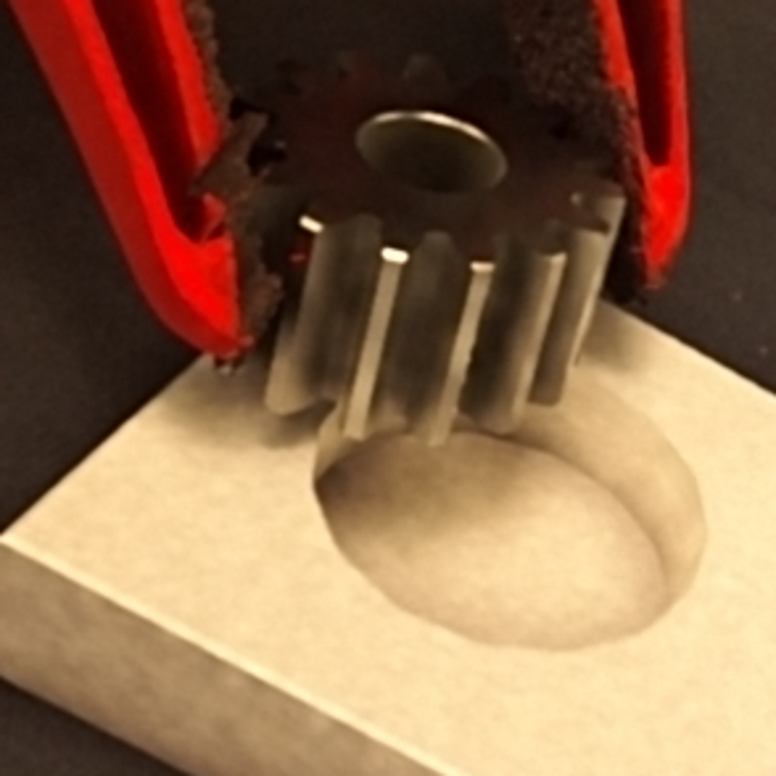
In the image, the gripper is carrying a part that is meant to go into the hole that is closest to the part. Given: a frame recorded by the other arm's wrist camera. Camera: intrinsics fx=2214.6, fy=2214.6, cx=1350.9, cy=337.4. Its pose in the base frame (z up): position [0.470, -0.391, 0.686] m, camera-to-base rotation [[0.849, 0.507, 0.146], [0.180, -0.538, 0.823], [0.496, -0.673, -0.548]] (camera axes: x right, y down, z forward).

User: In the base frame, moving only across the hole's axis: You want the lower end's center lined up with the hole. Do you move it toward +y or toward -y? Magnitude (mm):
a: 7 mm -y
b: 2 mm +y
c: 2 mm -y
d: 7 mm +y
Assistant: a
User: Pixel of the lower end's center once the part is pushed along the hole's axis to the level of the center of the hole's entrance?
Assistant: (377,363)
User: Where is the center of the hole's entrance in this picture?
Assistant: (518,494)
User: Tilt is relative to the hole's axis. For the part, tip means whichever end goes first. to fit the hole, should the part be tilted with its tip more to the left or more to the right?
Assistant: left
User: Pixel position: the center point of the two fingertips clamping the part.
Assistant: (426,288)
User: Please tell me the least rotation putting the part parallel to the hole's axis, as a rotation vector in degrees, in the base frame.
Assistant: [6, 8, 0]
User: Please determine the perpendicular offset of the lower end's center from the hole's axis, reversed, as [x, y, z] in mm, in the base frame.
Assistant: [22.6, -7.4, 0.0]
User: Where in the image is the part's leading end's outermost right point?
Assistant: (574,380)
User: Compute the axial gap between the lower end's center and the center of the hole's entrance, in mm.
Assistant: 6
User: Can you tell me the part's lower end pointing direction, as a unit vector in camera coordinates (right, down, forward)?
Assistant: [-0.40, 0.78, 0.48]
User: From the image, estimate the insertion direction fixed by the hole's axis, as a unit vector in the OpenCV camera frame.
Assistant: [-0.50, 0.67, 0.55]
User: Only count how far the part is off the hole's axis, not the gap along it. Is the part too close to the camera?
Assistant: No.
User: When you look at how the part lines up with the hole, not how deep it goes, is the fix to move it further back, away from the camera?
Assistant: No
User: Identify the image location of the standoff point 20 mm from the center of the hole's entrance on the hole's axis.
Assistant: (570,381)
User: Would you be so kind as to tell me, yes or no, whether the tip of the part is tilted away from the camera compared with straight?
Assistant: No
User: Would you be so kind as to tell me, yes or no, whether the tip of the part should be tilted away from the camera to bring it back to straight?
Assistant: Yes
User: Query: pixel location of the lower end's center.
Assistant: (389,330)
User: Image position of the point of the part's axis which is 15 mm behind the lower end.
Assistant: (414,226)
